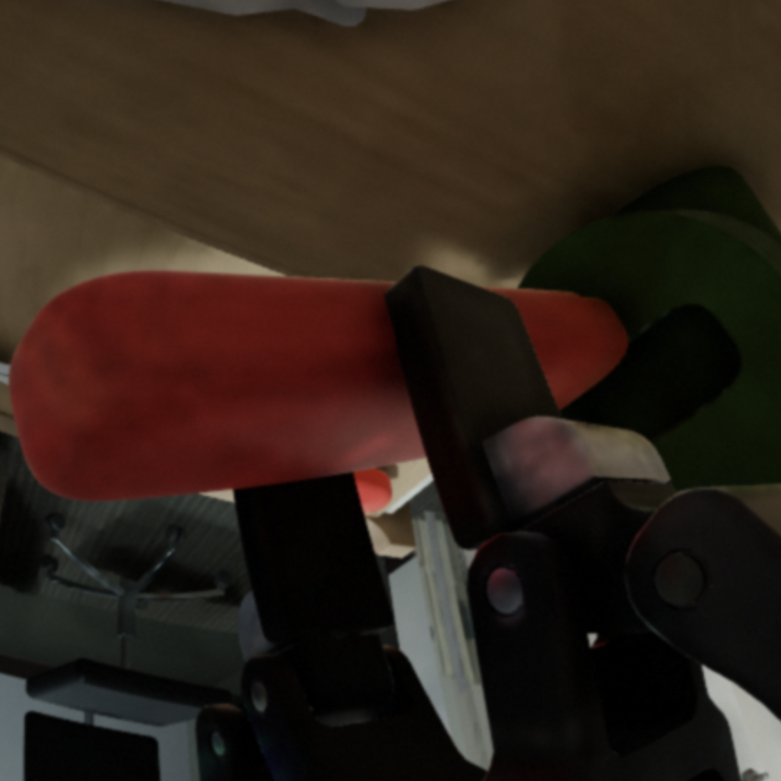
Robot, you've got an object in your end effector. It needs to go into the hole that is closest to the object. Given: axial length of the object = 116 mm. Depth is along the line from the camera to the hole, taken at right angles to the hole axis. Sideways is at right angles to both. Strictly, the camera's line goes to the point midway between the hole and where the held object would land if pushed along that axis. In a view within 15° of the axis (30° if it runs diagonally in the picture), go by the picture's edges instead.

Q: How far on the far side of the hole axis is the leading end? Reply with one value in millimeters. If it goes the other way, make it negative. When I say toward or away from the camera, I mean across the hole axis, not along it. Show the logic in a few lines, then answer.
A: Leading end at (551, 368), hole at (646, 387)
Gap along the axis ≈ 5.1 mm
Pushed straight in, it lands at (561, 364)
Its miss has a component of 62.2 px farther from the camera
Scale that way ≈ 3.93 px/mm
Offset = 62.2 / 3.93 = 15.8 mm
So: +15.8
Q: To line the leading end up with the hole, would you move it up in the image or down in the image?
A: down
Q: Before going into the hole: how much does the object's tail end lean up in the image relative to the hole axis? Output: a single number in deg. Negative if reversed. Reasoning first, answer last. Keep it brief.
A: Leading end at (551, 368)
50 mm back along its center line: (408, 382)
If it were straight, that would be at (413, 427)
The difference has a component of 42.0 px up in the image
At about 5.91 px/mm, that's 42.0 / 5.91 = 7.1 mm
Its tail end leans asin(7.1 / 50) = 8° that way, so its leading end points down in the image
So: +8
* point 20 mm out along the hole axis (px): (610, 412)
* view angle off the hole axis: 25°
